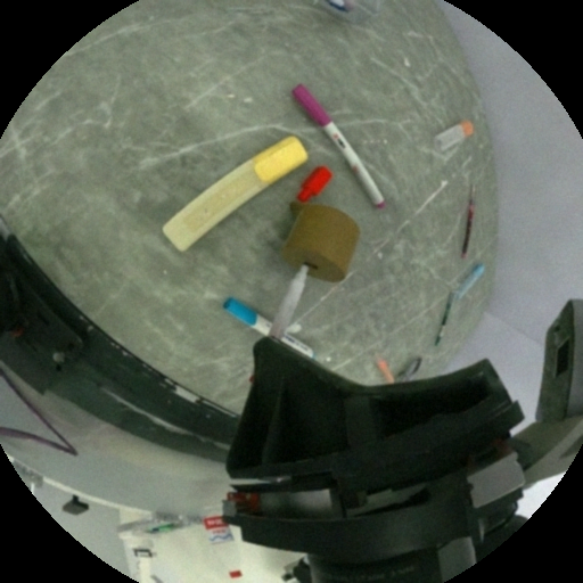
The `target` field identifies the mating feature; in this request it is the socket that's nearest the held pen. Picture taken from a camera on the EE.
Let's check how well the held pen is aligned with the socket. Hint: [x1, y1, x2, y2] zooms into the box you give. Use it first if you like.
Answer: [250, 210, 370, 330]
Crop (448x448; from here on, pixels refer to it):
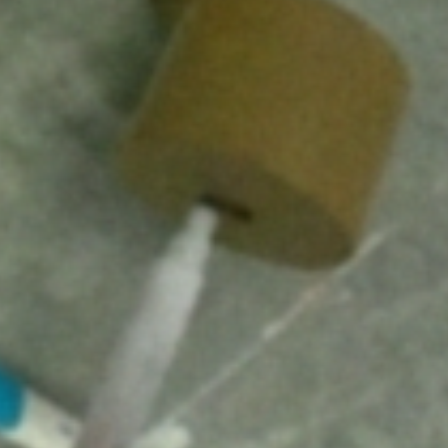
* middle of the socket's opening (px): (232, 210)
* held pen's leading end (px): (212, 196)
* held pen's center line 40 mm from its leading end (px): (125, 394)
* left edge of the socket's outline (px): (210, 200)
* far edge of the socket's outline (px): (228, 217)
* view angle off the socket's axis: 70°
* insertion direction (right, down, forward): [0.40, -0.89, 0.21]
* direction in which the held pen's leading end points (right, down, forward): [0.39, -0.88, 0.27]
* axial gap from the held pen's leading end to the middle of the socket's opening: 0.5 mm
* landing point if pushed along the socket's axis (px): (213, 194)
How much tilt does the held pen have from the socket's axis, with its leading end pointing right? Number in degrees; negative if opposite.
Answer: -1
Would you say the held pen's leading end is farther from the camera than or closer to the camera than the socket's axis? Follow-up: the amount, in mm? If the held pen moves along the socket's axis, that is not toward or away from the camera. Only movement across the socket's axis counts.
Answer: Can't tell exactly from this view: somewhere between 12.0 mm closer and 2.0 mm closer. A closer look or another angle would help.
